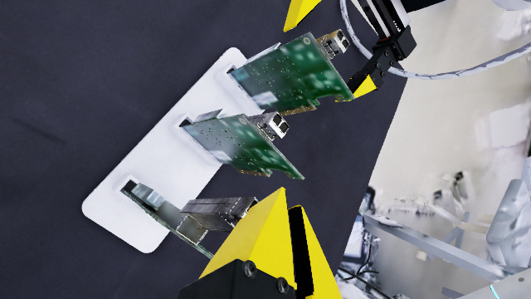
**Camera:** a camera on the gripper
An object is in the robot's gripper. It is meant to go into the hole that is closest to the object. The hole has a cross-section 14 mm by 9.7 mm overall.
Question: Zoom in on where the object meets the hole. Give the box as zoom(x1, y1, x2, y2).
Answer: zoom(160, 150, 280, 270)
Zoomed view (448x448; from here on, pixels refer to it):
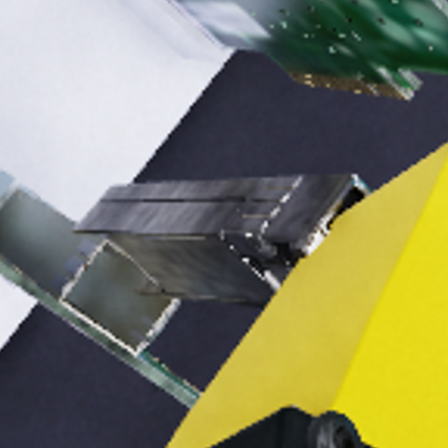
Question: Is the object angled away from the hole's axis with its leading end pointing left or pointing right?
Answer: Left
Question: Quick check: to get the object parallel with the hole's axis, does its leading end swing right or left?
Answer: Right
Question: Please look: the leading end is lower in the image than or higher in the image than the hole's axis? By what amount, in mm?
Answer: Higher, 9 mm
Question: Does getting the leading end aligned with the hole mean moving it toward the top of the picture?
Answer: No
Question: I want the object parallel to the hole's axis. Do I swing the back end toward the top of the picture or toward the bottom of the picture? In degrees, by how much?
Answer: Down, 9°
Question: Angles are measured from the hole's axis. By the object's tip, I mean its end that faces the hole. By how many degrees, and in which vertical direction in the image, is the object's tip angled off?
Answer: 9° down
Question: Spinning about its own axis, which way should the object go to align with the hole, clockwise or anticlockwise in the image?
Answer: It should go anticlockwise.
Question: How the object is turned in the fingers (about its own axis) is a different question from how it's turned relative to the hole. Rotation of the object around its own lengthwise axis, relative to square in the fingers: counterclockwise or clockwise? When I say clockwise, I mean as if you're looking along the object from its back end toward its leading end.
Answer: Clockwise
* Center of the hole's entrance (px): (121, 297)
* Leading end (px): (121, 239)
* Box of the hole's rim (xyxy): [60, 241, 177, 353]
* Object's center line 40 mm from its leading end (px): (280, 245)
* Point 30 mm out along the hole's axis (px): (207, 356)
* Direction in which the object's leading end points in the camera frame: [-0.64, 0.15, 0.75]
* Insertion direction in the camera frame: [-0.55, 0.00, 0.84]
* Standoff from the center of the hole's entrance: 1 mm
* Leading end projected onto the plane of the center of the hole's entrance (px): (118, 237)
